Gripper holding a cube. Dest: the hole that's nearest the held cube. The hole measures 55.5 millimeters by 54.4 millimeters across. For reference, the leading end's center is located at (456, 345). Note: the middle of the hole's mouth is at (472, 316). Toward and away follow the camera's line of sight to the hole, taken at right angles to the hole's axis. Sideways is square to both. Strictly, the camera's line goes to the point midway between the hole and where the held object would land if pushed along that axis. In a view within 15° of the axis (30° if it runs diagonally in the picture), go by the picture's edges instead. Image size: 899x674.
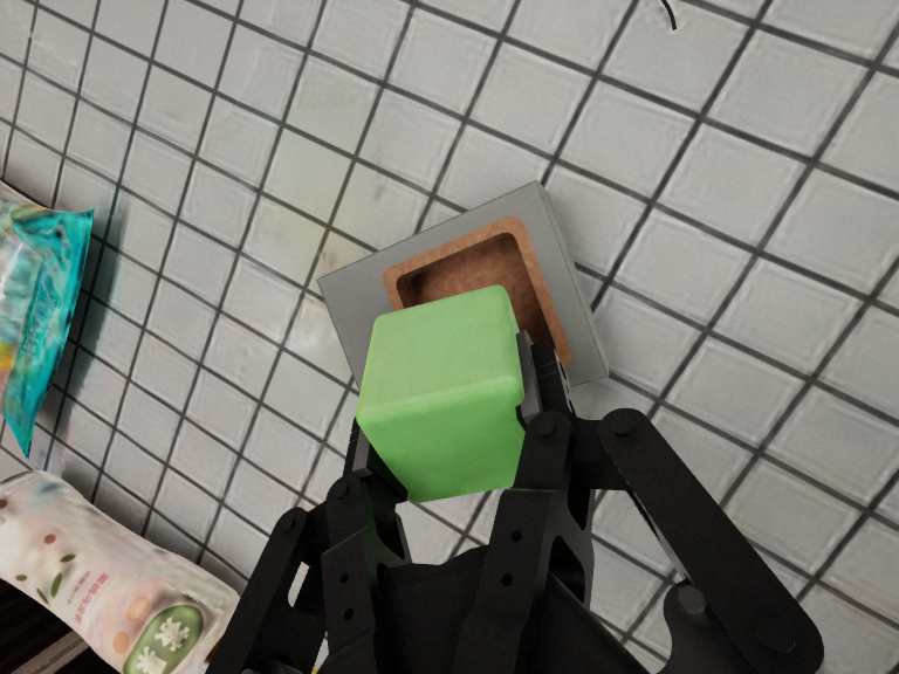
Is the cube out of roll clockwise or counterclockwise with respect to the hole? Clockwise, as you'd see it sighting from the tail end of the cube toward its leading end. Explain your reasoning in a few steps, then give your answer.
Across its leading end, its midline runs from (398, 360) to (518, 331)
Matched to the hole, that would run from (402, 366) to (515, 324)
So it's rolled about 8° clockwise
Answer: clockwise
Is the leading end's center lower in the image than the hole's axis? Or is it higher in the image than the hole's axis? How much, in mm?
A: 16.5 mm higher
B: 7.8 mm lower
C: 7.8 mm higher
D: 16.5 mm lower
B
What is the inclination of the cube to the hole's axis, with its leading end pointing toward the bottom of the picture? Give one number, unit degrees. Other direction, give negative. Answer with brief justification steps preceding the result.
Leading end at (456, 345)
50 mm back along its center line: (457, 451)
If it were straight, that would be at (408, 373)
The difference has a component of 94.6 px toward the bottom of the picture
At about 3.34 px/mm, that's 94.6 / 3.34 = 28.3 mm
Its tail end leans asin(28.3 / 50) = 34° that way, so its leading end points toward the top of the picture
Answer: -34
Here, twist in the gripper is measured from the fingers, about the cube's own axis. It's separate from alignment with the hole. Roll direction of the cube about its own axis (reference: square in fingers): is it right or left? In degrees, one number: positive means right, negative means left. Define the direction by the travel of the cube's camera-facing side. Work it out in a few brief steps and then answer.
Across its leading end, its midline runs from (398, 360) to (518, 331)
Square in the fingers, that would run from (403, 366) to (515, 323)
So it's rolled about 9° right
Answer: 9
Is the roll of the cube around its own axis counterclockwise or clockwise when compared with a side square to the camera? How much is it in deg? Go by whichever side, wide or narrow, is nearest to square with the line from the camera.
counterclockwise, 17°
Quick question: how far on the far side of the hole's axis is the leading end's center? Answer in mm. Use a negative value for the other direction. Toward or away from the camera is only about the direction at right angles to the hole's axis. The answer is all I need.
5.9
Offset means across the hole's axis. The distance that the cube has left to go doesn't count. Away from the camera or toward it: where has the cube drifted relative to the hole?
Away from it
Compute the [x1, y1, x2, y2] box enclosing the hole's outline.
[392, 228, 559, 395]
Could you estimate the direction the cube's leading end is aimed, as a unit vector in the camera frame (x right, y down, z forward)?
[0.01, -0.63, 0.77]
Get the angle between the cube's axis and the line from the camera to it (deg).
40°
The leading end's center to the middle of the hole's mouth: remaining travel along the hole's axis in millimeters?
17.8 mm
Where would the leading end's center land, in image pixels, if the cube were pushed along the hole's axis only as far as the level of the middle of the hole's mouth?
(468, 339)
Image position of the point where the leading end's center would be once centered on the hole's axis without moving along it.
(460, 321)
